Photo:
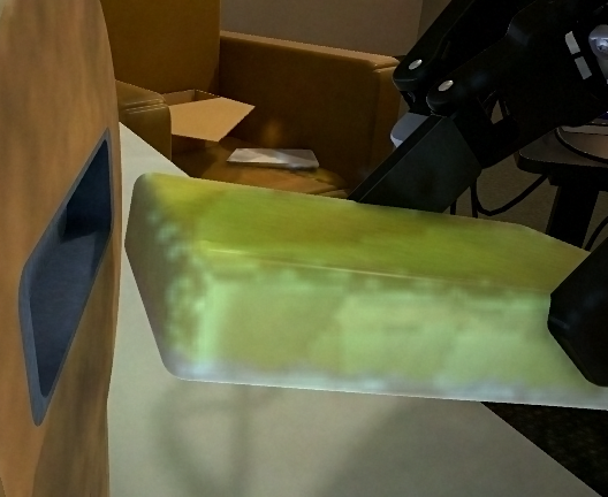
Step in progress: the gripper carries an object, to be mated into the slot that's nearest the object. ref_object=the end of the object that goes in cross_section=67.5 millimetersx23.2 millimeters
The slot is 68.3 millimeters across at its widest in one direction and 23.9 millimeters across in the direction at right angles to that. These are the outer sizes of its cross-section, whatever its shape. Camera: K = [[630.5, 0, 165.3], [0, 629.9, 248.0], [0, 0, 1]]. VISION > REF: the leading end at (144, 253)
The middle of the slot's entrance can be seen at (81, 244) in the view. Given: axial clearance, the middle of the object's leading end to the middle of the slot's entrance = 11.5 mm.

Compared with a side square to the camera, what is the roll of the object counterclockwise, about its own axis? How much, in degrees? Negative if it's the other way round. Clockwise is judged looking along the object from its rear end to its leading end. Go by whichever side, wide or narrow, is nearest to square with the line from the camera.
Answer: 18
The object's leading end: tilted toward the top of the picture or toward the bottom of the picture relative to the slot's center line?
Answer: Up
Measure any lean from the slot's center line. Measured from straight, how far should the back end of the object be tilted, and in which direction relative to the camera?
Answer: 17°, toward the camera
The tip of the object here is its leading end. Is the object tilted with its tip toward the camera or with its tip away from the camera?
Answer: It's tilted 17° with its tip toward the camera.
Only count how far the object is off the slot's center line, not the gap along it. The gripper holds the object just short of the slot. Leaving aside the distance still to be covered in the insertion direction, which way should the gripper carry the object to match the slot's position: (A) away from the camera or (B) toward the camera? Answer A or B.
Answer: B
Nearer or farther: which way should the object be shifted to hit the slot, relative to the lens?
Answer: Nearer
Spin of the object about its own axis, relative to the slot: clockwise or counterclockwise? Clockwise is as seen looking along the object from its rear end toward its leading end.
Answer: Clockwise
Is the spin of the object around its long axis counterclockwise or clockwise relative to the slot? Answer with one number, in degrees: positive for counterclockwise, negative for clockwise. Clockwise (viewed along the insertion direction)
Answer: -9
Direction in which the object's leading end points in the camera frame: [-0.97, -0.11, -0.21]
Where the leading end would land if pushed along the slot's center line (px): (89, 251)
